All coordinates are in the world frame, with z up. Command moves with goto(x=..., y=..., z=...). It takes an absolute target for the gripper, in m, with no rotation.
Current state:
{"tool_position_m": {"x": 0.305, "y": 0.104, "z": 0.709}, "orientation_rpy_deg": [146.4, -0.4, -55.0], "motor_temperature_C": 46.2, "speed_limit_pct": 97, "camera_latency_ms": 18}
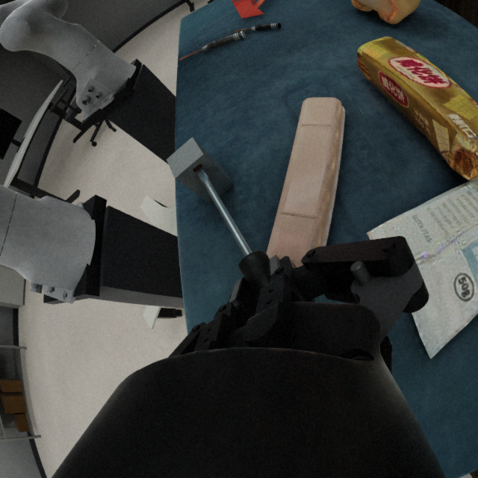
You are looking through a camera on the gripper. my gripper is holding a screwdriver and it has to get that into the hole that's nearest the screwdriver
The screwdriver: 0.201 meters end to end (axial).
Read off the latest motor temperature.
46.2 C
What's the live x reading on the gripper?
0.305
